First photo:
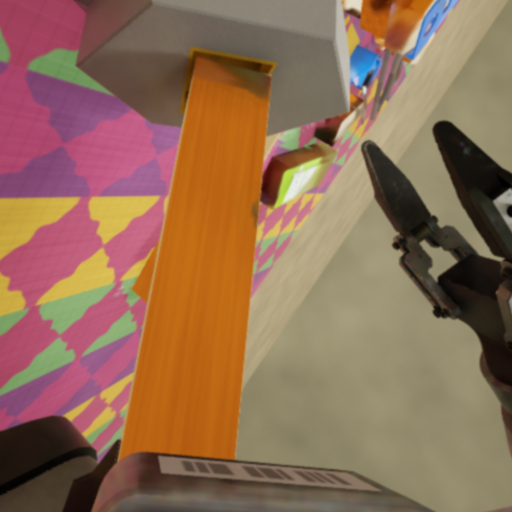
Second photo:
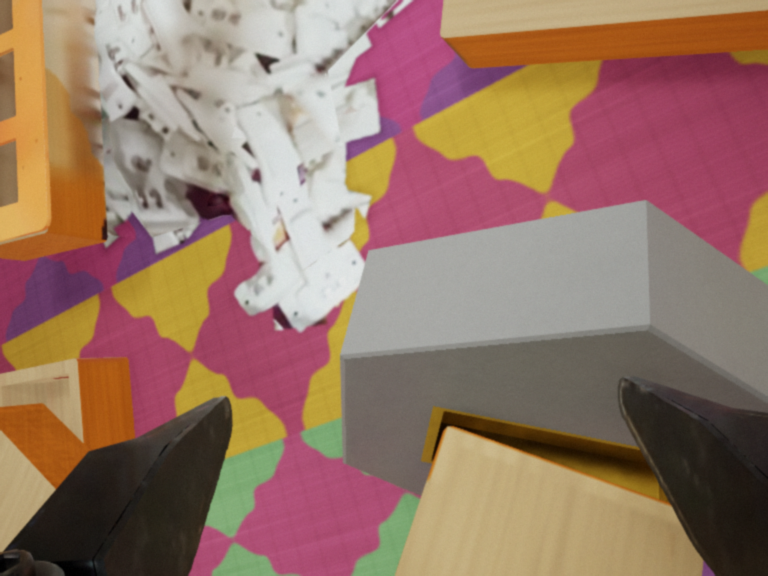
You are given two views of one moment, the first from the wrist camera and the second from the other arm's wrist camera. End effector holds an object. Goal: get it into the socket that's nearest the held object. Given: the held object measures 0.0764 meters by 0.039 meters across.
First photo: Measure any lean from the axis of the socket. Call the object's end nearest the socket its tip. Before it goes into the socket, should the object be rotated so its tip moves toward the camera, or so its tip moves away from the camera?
It should be rotated so its tip moves toward the camera.
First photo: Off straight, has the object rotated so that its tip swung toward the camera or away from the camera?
Away from the camera
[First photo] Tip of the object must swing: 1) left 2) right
1
